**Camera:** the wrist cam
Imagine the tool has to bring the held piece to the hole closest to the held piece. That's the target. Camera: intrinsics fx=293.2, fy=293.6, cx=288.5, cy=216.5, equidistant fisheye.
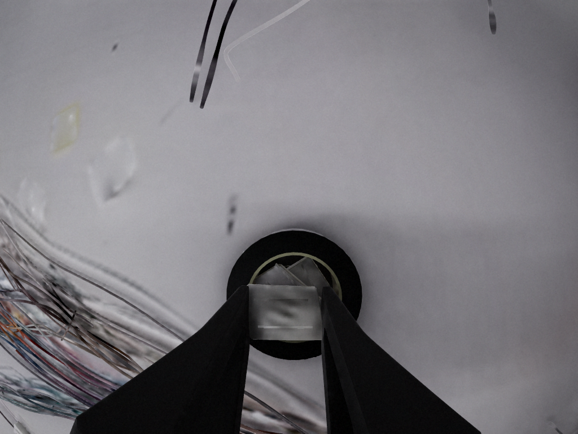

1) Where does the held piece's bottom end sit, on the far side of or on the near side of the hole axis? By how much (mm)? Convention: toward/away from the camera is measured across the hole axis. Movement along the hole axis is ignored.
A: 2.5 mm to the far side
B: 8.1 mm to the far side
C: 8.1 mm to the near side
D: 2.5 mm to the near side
A
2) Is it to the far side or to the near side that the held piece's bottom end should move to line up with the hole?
near side
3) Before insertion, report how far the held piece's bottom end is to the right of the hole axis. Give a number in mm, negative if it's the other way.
-3.0
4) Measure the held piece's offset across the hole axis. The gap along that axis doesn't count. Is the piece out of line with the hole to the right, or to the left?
left
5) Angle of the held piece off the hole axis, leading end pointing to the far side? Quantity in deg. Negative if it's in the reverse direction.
13
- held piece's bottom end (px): (286, 310)
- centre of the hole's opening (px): (294, 299)
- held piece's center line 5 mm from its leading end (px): (285, 311)
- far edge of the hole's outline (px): (292, 340)
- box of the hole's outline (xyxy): [250, 254, 339, 340]
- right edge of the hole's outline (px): (339, 300)
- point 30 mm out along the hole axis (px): (294, 325)
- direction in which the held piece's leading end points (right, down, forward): [0.03, 0.23, 0.97]
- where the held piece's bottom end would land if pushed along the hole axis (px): (286, 305)
